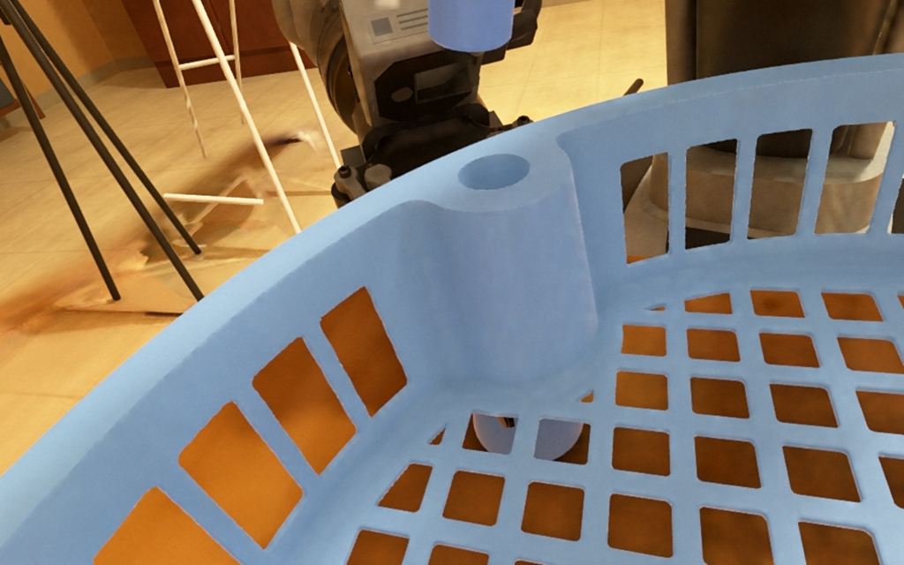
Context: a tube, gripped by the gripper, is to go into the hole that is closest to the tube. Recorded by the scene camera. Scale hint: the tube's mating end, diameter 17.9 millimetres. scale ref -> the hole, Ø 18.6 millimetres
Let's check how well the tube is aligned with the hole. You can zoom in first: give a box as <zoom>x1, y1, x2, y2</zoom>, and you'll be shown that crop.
<zoom>360, 0, 680, 320</zoom>
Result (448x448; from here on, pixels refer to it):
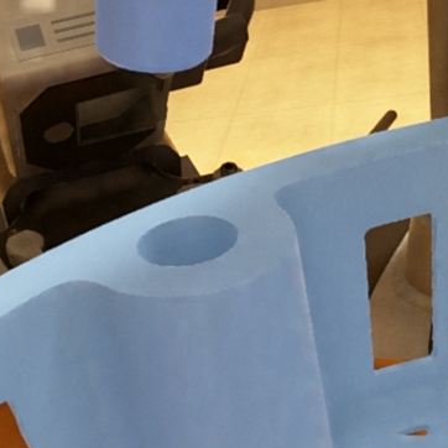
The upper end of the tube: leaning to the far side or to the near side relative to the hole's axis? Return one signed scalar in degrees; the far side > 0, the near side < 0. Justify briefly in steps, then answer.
If it were straight, the tube would be seen about 75° from end-on
It's seen about 71° from end-on
Its upper end leans 75 - 71 = 4° to the near side, so its leading end points to the far side
=> -4
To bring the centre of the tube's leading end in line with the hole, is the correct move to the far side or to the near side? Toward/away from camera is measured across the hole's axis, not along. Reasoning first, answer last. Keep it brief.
Leading end at [153, 53], hole at [186, 239]
Gap along the axis ≈ 33.6 mm
Pushed straight in, it lands at [181, 246]
Its miss has a component of 5.6 px to the near side
Scale that way ≈ 2.59 px/mm
Offset = 5.6 / 2.59 = 2.2 mm
=> Far side
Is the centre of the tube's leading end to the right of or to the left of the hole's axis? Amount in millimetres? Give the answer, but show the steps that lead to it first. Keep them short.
Leading end at [153, 53], hole at [186, 239]
Gap along the axis ≈ 33.6 mm
Pushed straight in, it lands at [181, 246]
Its miss has a component of 6.7 px left
Scale that way ≈ 5.5 px/mm
Offset = 6.7 / 5.5 = 1.2 mm
=> Left, 1.2 mm
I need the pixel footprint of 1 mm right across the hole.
5.5
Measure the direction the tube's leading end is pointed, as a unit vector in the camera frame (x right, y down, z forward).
[-0.03, 0.72, 0.69]
